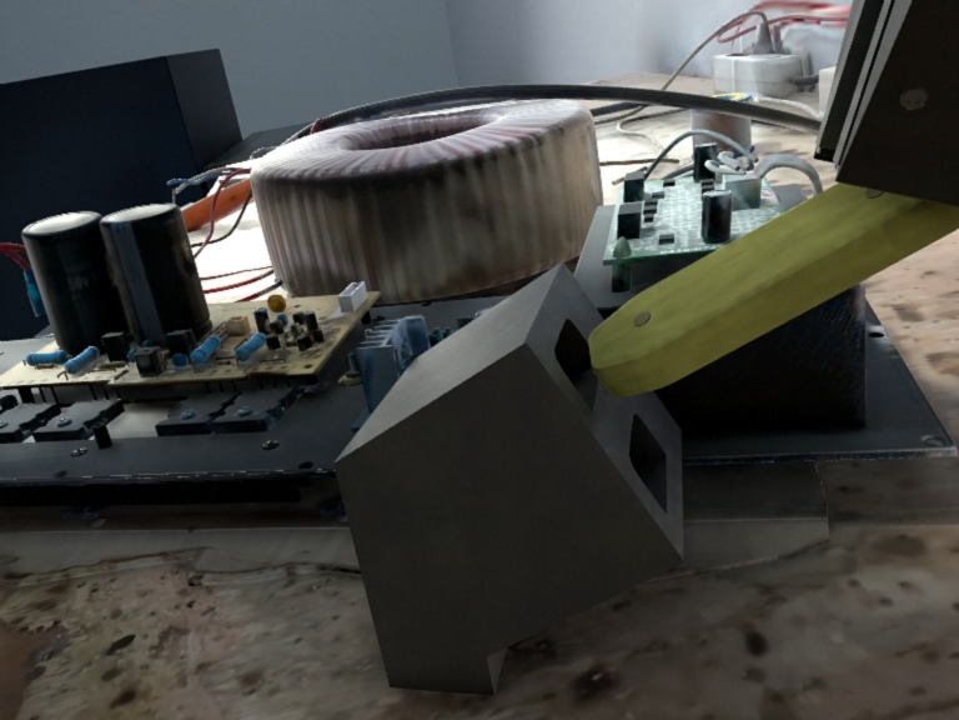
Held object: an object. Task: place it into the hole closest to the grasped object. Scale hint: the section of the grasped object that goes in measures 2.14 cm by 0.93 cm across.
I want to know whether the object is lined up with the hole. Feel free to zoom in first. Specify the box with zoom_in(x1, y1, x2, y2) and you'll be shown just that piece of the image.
zoom_in(419, 0, 959, 540)
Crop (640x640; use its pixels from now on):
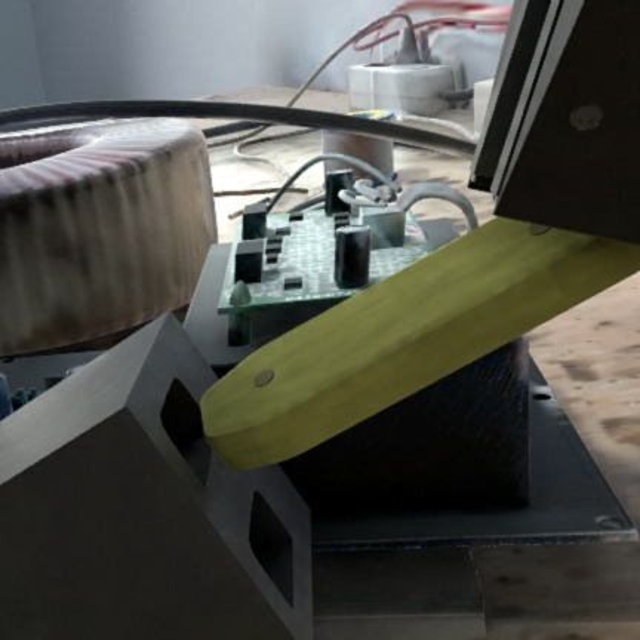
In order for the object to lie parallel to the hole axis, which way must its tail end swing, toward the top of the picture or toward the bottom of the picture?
Up
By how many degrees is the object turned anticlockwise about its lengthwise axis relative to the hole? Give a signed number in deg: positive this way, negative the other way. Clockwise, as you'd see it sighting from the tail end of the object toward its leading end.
19
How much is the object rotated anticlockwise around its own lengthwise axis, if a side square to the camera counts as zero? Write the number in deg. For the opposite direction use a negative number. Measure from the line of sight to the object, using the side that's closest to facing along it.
35
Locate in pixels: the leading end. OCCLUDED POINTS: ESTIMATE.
x=210, y=434
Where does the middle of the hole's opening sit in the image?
x=188, y=426
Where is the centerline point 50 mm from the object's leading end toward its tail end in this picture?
x=490, y=286
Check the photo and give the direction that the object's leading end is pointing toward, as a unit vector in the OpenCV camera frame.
[-0.81, 0.46, 0.35]
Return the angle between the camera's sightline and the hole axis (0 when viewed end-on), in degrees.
74 degrees
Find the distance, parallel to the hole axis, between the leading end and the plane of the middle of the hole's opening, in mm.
2.9 mm
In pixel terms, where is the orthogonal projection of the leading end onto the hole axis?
x=202, y=417
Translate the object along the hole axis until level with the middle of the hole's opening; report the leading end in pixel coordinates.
x=196, y=442
